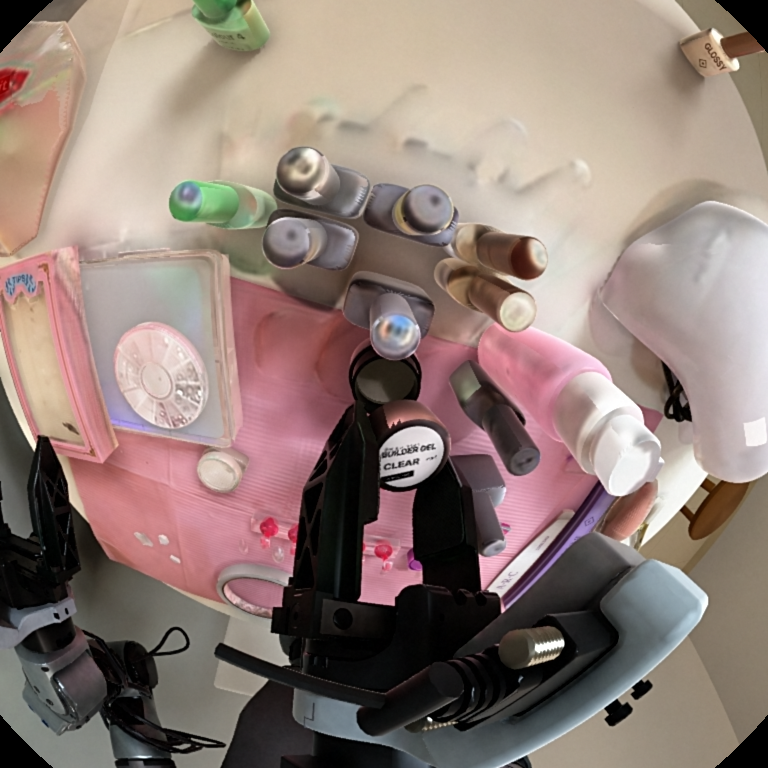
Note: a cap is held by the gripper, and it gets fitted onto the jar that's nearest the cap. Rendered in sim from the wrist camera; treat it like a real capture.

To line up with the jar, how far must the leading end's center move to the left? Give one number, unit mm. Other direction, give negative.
2.4

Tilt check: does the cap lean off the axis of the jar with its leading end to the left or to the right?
left

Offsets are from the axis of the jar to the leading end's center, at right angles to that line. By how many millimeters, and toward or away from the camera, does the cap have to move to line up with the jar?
13.1 mm toward the camera.

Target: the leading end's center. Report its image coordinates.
(397, 437)

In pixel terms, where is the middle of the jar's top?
(386, 387)

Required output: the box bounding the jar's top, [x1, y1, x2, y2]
[351, 355, 420, 417]

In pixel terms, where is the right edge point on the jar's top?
(421, 383)

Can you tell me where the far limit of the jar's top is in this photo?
(390, 418)

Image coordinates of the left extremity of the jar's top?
(351, 392)

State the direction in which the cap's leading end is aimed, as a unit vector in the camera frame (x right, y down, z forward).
[-0.30, -0.40, 0.87]

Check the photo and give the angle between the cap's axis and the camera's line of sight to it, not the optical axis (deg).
38°

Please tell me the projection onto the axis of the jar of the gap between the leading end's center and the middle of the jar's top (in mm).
22.8 mm

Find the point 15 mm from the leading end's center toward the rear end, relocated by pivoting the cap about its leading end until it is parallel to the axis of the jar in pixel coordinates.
(400, 459)

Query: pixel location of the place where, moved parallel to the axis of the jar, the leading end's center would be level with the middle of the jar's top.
(394, 411)
